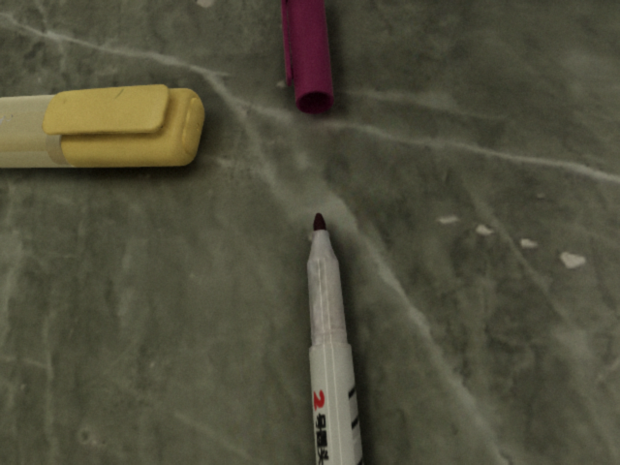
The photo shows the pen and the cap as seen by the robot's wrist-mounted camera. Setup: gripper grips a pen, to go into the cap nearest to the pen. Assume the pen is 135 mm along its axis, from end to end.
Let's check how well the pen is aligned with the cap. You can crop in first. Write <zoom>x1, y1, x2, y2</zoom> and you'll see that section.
<zoom>150, 30, 470, 350</zoom>
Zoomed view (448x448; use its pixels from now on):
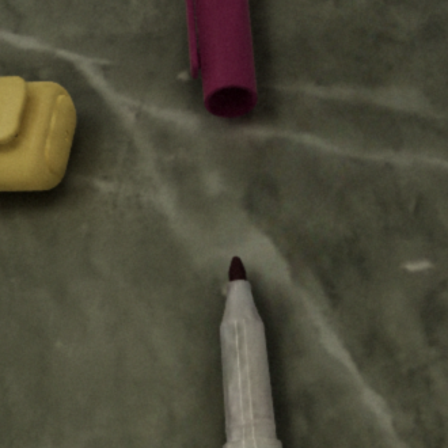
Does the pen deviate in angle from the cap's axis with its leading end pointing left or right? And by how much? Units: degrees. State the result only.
0°
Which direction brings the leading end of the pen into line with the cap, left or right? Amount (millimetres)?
Right, 2 mm
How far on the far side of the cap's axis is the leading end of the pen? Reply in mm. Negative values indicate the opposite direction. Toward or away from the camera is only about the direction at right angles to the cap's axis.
2
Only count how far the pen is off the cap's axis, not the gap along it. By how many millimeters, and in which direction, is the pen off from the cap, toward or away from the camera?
2 mm away from the camera
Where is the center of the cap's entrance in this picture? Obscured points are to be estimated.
(231, 102)
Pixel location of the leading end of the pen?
(235, 256)
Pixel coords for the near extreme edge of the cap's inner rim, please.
(229, 87)
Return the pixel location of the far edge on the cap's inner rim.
(232, 116)
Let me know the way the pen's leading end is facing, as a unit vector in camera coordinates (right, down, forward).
[-0.07, -0.91, 0.40]
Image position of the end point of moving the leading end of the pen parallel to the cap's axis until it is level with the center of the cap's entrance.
(222, 108)
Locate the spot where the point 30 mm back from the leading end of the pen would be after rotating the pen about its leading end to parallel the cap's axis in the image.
(250, 414)
